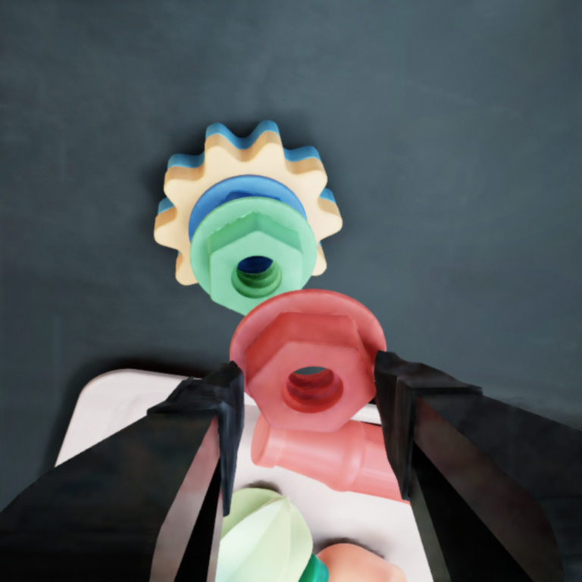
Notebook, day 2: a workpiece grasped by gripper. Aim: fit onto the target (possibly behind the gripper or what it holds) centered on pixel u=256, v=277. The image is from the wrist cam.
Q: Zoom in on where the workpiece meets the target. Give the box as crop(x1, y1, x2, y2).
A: crop(150, 200, 410, 460)
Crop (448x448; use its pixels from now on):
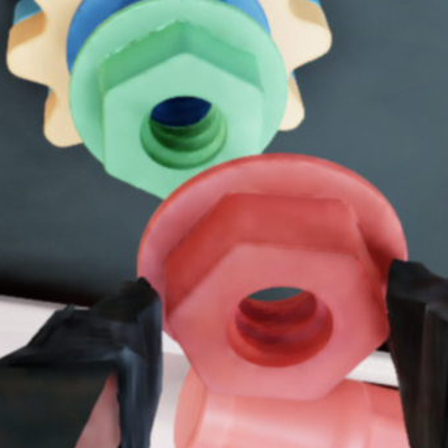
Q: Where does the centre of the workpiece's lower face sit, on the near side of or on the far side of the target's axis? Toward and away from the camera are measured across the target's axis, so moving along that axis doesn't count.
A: Far side
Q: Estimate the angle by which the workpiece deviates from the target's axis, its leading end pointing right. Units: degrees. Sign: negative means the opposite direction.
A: 3
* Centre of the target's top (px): [182, 133]
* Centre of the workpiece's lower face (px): [271, 261]
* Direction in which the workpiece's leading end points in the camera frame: [-0.05, -0.56, 0.83]
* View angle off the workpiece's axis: 40°
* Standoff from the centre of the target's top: 30.9 mm
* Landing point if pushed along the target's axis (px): [246, 133]
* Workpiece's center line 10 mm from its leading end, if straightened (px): [281, 312]
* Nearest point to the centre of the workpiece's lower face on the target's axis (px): [197, 263]
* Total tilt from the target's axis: 3°
